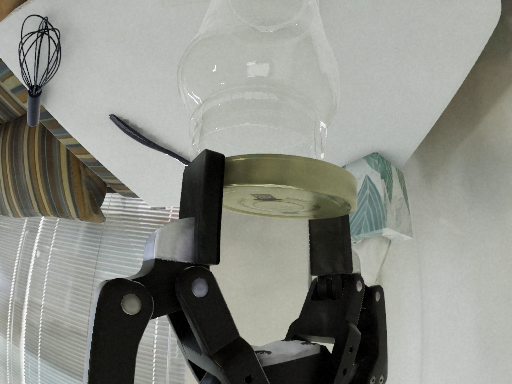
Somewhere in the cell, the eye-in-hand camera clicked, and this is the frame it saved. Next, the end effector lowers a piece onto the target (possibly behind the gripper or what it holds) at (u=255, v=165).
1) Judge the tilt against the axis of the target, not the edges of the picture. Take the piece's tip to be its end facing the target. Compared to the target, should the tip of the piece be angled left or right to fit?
Left.
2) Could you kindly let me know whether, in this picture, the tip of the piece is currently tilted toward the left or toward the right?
The tip is tilted toward the right.
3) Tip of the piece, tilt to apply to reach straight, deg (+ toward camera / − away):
-10°
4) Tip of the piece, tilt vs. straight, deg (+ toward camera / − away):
10°
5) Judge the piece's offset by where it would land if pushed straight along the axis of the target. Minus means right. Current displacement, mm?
-10.5 mm
